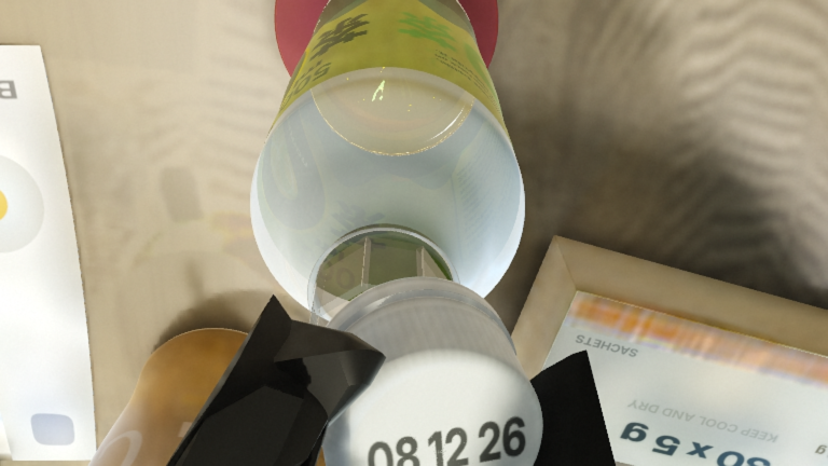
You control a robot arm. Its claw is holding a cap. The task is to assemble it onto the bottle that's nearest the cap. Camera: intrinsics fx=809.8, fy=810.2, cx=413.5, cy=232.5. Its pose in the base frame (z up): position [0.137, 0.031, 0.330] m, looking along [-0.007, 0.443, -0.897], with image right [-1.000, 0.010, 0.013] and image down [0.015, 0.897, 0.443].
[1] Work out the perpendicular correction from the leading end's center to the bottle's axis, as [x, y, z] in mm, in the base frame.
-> [5.1, 3.0, 0.0]

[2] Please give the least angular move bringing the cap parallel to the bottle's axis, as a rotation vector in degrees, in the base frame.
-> [-2, 10, 0]

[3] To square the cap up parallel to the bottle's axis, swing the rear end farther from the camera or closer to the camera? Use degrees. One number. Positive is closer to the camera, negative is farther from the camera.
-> -2.9

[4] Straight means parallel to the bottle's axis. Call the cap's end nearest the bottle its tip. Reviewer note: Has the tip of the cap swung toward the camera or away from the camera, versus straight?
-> The tip has swung 2.9° away from the camera.

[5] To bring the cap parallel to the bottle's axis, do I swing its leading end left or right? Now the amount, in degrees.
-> Right, 10.3°

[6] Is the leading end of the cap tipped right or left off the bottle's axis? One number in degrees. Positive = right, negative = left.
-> -10.3

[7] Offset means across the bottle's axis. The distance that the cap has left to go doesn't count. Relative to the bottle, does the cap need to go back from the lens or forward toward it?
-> Back from the lens, 3.1 mm.

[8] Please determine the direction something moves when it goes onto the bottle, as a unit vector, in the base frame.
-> [0.00, 0.00, -1.00]

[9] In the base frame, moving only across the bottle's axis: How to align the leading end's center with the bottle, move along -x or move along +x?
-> +x
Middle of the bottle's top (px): [379, 351]
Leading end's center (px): [410, 365]
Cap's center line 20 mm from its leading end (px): [438, 445]
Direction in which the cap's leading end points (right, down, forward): [-0.19, -0.39, 0.90]
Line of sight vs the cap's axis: 34.5°
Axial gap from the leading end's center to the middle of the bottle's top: 8.5 mm
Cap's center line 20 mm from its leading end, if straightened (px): [411, 453]
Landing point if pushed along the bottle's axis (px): [409, 335]
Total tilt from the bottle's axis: 10.7°
